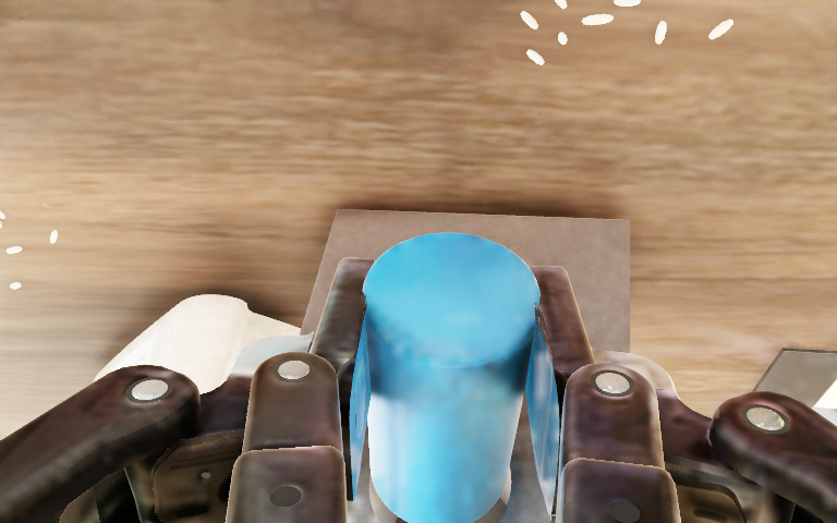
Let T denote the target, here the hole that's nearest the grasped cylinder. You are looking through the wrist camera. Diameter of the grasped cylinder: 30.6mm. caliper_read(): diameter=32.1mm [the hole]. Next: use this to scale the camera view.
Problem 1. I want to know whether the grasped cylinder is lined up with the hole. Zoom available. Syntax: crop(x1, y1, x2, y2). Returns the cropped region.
crop(310, 173, 660, 523)
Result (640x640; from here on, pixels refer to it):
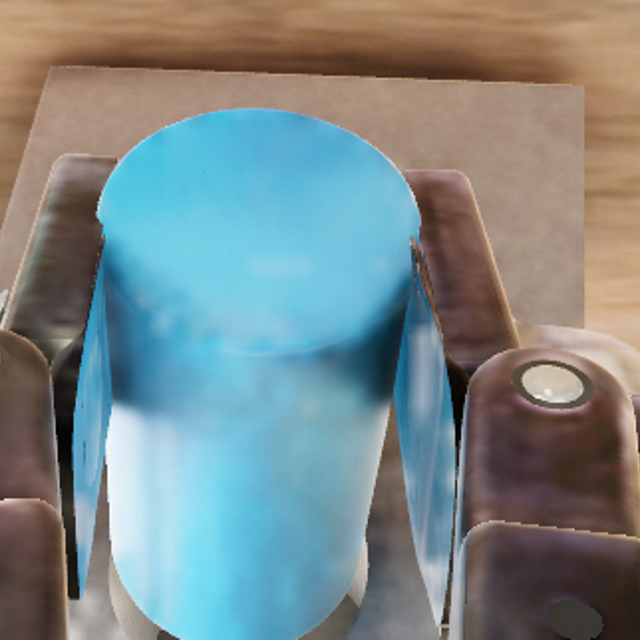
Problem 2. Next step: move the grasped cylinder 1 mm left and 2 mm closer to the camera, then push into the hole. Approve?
No. Swing the grasped cylinder's rear end 9.1 deg left and 2.6 deg closer to the camera, pivoting on its leading end. Then make that move, and push it straight in.
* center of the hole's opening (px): x=237, y=562
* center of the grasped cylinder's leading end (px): x=236, y=536
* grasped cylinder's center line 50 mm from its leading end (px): x=257, y=278
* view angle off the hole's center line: 24.2 deg
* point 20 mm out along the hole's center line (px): x=219, y=489
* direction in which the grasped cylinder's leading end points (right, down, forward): [-0.02, 0.69, 0.73]
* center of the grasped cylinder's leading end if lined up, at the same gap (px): x=234, y=550
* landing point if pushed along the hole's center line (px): x=239, y=548
